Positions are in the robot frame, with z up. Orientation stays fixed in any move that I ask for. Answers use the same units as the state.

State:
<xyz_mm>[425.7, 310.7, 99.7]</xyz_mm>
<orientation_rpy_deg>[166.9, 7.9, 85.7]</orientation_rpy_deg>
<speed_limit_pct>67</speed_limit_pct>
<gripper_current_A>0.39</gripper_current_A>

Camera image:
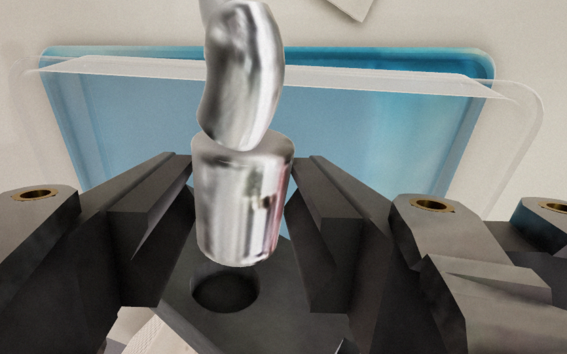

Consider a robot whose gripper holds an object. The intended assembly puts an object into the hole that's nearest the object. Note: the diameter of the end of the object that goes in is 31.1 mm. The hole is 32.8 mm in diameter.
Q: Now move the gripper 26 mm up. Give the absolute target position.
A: [425.7, 310.7, 125.7]

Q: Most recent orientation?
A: [166.9, 7.9, 85.7]
